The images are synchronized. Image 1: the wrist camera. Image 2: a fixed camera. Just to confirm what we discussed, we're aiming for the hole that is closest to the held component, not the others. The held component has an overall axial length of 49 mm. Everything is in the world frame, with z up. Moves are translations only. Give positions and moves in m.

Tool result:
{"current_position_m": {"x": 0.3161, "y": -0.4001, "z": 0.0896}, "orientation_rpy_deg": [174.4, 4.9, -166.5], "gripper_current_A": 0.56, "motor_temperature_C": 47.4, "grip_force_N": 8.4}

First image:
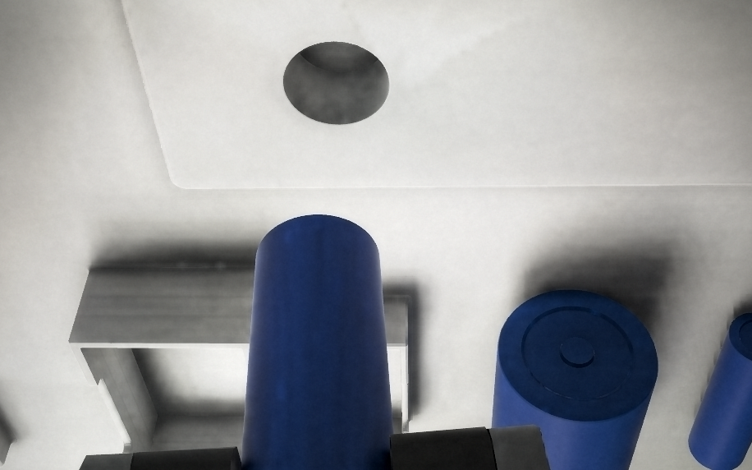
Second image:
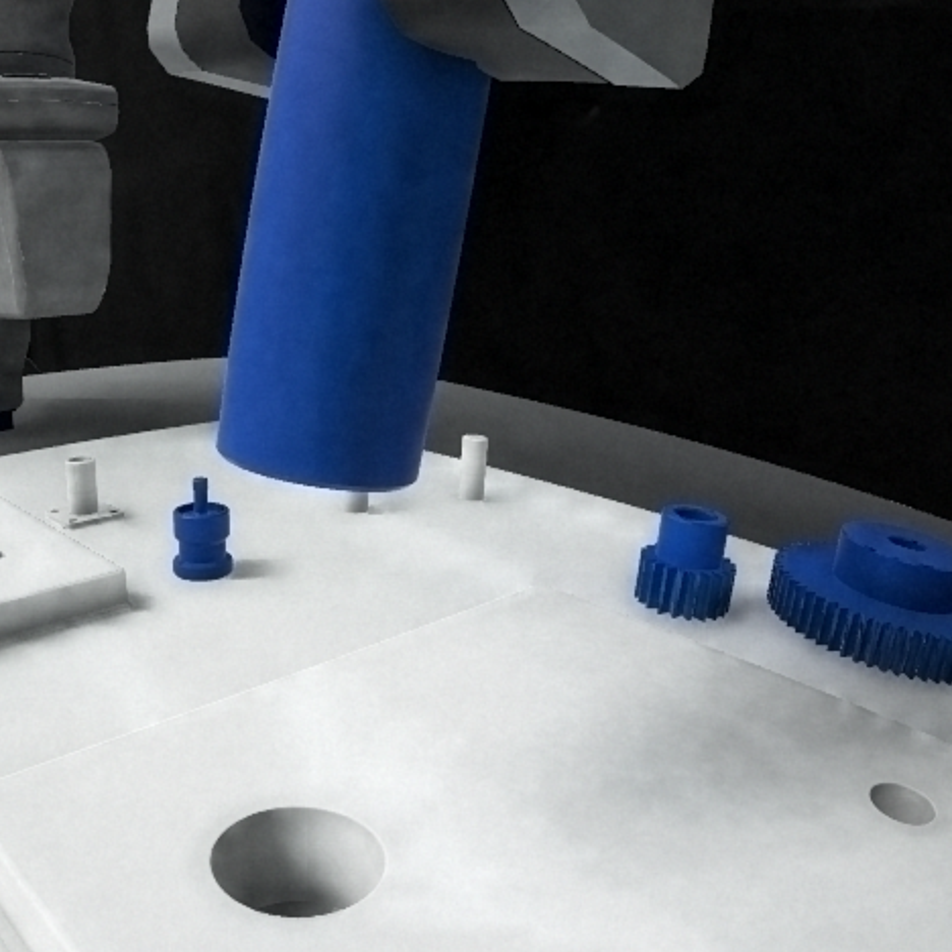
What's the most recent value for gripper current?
0.56 A
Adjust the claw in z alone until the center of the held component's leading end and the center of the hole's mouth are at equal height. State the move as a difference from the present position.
{"x": 0.0000, "y": 0.0000, "z": -0.0377}
